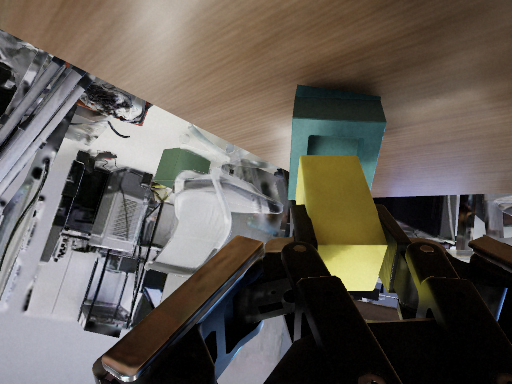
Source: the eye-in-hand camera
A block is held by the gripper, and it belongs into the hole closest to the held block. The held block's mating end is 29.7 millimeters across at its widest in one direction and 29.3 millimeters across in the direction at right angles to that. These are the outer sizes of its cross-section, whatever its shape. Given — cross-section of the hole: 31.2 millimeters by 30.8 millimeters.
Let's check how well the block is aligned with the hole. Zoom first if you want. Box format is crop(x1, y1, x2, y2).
crop(240, 50, 460, 270)
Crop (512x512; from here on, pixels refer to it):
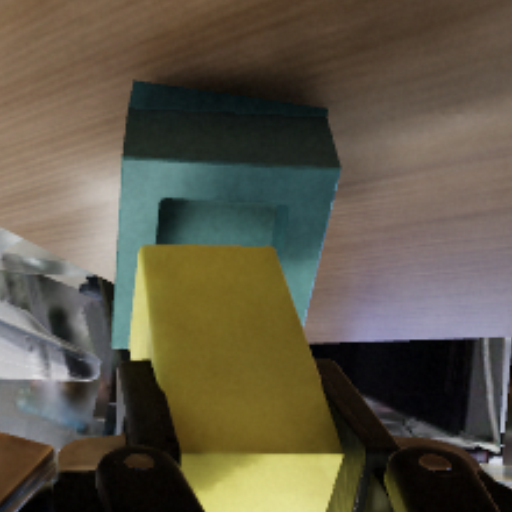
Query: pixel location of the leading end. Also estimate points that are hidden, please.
(198,298)
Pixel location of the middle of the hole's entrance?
(216,255)
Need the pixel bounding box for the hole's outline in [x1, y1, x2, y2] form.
[150, 197, 291, 309]
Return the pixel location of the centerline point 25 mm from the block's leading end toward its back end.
(215,375)
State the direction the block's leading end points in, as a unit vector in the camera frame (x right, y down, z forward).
[0.00, -0.65, 0.76]
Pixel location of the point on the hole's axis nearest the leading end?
(219,317)
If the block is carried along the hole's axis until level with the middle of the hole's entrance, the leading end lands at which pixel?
(197,236)
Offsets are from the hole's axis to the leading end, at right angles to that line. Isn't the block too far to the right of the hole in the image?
No
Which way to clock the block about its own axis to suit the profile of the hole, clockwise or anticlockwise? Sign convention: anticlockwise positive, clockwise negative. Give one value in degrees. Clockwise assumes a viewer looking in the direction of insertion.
1
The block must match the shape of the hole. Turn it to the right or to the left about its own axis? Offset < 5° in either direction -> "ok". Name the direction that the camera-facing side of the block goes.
ok
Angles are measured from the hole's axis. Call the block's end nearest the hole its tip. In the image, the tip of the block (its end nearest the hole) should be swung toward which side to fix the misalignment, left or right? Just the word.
right
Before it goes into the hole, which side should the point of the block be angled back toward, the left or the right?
It should be angled back toward the right.
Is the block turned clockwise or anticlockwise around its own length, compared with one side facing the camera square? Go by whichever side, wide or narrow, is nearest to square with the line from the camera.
clockwise
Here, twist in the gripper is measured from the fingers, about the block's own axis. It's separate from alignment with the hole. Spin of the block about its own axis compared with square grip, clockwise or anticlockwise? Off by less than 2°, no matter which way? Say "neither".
neither
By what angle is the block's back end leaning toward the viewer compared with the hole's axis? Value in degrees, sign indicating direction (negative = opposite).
-2
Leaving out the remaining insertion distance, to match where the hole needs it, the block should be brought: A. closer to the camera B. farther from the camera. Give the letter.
B
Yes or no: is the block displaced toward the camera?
Yes
